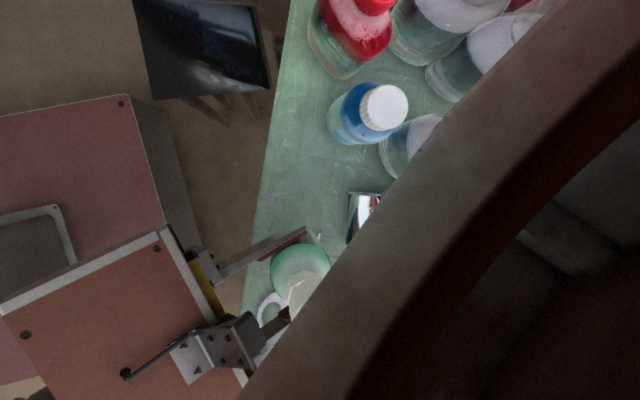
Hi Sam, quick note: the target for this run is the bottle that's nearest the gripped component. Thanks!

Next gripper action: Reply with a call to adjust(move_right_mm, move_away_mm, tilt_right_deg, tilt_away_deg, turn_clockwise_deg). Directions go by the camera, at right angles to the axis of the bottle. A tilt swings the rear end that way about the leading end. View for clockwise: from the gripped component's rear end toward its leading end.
adjust(-4.2, 3.1, 0, 4, 0)
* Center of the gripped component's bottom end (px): (316, 304)
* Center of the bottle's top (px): (307, 299)
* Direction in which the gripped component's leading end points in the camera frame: [-0.12, -0.06, 0.99]
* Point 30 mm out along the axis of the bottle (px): (313, 322)
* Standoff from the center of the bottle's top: 17 mm
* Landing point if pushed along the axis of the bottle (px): (313, 292)
